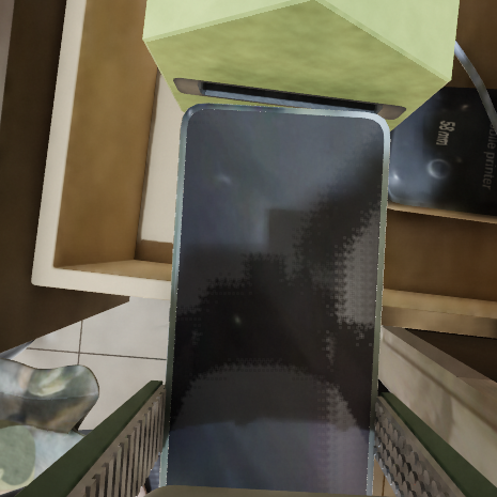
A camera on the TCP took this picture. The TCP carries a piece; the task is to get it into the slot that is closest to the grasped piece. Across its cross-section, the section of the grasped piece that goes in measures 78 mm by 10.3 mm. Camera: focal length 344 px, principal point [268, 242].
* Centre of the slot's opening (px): [290, 99]
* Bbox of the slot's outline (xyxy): [196, 81, 385, 116]
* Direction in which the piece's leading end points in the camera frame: [0.05, -1.00, 0.01]
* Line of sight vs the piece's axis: 68°
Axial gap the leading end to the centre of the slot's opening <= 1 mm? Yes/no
No
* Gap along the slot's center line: 12.8 mm
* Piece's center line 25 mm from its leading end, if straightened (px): [280, 175]
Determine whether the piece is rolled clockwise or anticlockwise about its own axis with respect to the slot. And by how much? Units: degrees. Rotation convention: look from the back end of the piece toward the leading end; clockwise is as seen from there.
1° anticlockwise
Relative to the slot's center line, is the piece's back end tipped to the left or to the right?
Right
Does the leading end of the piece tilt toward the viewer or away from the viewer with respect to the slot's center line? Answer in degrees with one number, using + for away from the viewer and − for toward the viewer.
0
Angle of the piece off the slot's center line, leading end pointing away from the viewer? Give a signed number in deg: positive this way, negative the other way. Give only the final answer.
0
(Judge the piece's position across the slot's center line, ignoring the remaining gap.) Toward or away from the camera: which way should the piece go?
Away from the camera
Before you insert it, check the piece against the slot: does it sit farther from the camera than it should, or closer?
Closer
